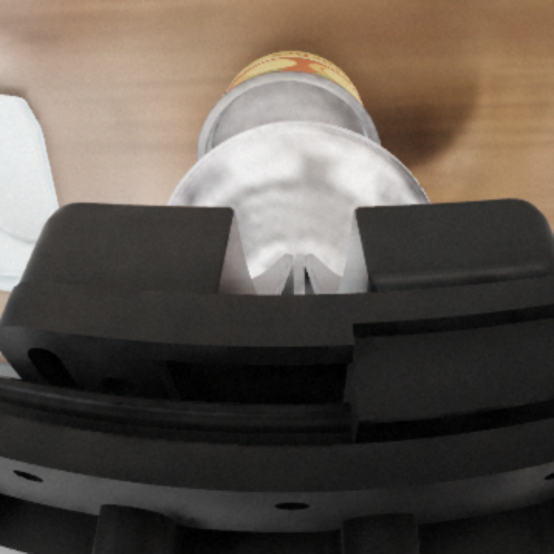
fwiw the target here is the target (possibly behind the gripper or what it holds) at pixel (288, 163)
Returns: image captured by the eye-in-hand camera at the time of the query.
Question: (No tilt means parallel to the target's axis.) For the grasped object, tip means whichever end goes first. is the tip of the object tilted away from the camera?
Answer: yes
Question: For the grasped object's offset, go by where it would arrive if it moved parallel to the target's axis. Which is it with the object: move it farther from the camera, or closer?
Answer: Move it closer to the camera, 28.1 mm.
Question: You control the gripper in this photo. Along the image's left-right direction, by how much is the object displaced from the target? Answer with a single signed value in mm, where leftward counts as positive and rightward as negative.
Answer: -5.5 mm
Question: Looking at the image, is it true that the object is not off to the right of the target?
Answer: No
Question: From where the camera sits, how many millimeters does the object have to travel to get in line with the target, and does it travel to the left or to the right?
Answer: 5.5 mm, to the left
